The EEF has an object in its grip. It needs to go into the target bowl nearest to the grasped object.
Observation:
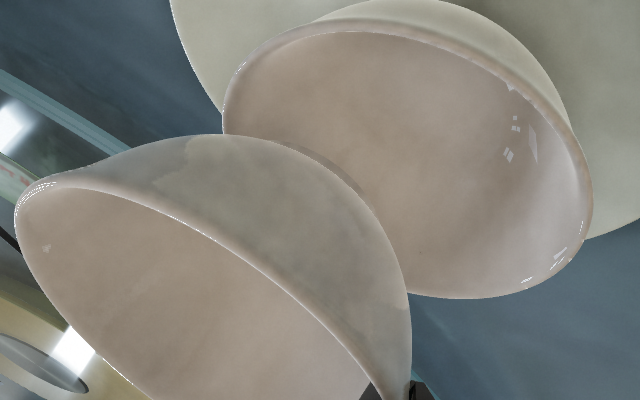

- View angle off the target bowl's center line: 51°
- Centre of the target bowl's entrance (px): [390, 185]
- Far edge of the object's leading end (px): [286, 250]
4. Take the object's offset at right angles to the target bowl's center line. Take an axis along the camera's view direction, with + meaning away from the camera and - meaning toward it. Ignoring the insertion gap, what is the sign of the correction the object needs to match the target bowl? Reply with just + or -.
-
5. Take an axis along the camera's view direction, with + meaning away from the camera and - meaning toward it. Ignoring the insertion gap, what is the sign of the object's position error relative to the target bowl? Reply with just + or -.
+
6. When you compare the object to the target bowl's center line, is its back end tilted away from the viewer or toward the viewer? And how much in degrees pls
2° toward
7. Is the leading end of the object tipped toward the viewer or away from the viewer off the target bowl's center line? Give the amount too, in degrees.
2° away
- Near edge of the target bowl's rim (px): [464, 59]
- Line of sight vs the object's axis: 55°
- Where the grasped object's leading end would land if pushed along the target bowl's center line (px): [322, 174]
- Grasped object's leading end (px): [304, 208]
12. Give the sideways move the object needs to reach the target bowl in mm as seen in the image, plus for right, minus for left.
+20.1 mm
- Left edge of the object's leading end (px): [232, 164]
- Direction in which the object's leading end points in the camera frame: [0.47, -0.65, 0.60]
